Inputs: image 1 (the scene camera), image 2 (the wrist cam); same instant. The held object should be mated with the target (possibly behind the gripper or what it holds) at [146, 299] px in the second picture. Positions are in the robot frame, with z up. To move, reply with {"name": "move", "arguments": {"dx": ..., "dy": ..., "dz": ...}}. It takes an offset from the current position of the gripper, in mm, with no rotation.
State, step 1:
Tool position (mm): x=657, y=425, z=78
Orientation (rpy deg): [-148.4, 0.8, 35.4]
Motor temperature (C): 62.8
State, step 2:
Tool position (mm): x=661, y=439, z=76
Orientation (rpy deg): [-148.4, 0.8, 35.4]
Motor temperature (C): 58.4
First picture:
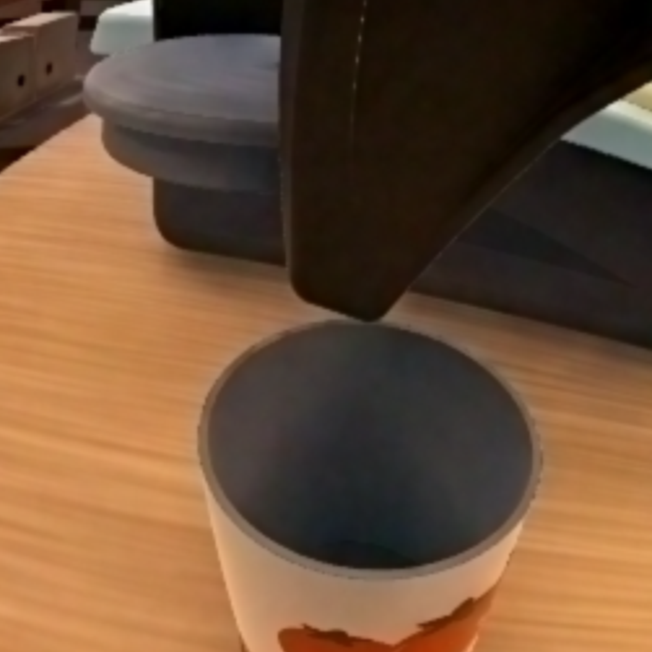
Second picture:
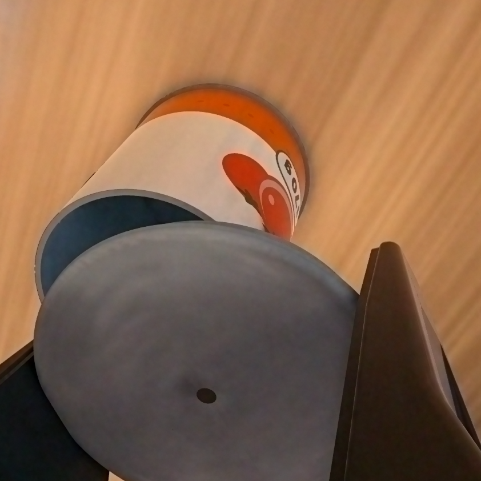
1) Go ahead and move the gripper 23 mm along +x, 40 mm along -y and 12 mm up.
{"name": "move", "arguments": {"dx": 23, "dy": -40, "dz": 12}}
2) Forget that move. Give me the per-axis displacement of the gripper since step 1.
x=4, y=14, z=-2
